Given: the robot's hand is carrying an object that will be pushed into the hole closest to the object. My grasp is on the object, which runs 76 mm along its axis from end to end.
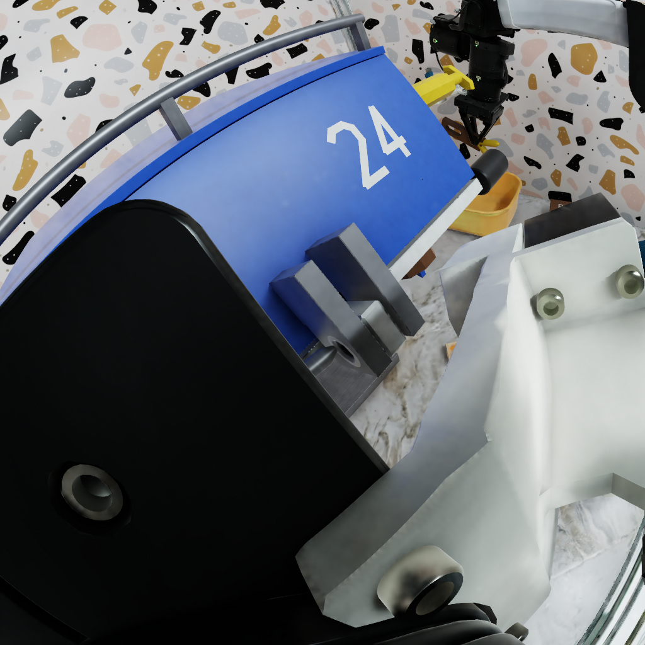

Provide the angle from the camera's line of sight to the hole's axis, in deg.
76°

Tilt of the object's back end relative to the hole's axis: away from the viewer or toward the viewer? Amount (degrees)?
Away, 5°

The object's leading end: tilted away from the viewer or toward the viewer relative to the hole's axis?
Toward

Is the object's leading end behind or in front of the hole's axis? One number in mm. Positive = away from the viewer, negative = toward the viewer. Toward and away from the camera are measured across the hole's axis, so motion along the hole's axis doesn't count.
-2.1

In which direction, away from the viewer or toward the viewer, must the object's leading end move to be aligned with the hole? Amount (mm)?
Away, 2.1 mm

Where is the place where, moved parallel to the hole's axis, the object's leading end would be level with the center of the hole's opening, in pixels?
(338, 344)

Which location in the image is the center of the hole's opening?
(343, 351)

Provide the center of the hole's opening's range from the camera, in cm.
11.9 cm

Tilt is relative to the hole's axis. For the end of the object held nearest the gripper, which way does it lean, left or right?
left

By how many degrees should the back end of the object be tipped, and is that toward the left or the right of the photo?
7°, toward the right.

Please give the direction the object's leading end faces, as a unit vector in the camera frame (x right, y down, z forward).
[0.77, -0.62, 0.17]
